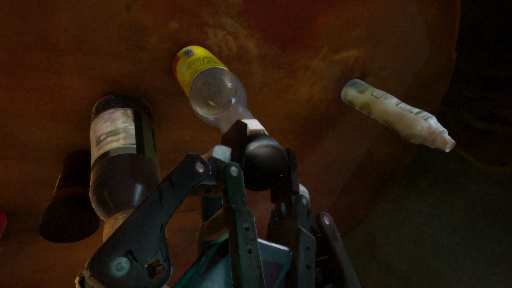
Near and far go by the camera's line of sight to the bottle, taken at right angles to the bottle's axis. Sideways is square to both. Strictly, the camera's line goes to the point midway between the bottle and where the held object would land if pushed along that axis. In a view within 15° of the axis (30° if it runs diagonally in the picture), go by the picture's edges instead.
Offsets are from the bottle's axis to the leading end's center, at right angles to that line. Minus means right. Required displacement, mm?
-3.0 mm

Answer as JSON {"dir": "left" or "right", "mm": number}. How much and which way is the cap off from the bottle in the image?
{"dir": "left", "mm": 3.0}

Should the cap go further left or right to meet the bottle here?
right

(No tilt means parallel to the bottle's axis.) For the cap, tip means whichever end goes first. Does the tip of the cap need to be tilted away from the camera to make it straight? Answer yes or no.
no
